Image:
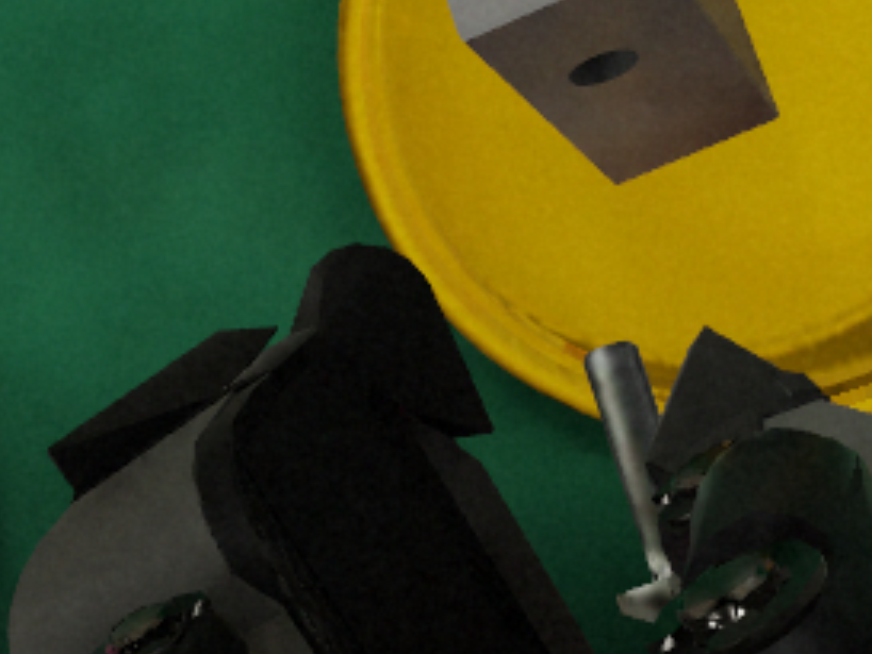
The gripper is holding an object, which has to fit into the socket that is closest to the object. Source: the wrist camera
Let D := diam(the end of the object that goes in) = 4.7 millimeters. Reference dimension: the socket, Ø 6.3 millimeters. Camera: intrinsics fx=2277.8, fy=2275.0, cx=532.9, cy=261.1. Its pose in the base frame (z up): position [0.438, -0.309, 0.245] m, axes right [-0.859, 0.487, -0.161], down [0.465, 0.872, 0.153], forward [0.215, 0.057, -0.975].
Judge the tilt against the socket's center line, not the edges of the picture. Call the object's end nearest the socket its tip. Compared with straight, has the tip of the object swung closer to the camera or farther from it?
closer

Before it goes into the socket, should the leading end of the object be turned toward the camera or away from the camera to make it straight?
away

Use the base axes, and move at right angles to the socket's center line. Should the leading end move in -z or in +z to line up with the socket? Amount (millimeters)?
+z, 0.8 mm

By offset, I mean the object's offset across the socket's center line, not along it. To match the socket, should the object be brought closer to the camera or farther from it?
Closer

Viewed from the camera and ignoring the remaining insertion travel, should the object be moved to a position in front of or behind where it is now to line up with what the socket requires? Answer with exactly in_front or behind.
in_front

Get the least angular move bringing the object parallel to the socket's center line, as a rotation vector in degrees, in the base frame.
[7, -1, 2]

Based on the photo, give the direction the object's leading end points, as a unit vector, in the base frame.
[-0.13, -0.95, -0.28]

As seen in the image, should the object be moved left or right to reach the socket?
Right

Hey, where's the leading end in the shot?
x=607, y=348

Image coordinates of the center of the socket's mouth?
x=603, y=67

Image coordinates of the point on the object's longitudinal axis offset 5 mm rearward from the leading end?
x=626, y=404

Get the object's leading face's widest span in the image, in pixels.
57 px

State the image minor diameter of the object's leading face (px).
8 px

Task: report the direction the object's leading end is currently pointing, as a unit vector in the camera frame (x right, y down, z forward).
[-0.31, -0.93, 0.19]

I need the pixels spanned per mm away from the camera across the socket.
4.4

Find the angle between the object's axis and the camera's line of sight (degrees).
82°

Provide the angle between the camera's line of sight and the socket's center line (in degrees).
68°

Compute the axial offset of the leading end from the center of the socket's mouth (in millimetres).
23.1 mm

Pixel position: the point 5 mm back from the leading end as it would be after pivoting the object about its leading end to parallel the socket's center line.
x=626, y=402

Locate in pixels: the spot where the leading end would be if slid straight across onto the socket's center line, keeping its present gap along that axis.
x=690, y=311

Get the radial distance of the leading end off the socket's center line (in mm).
7.9 mm
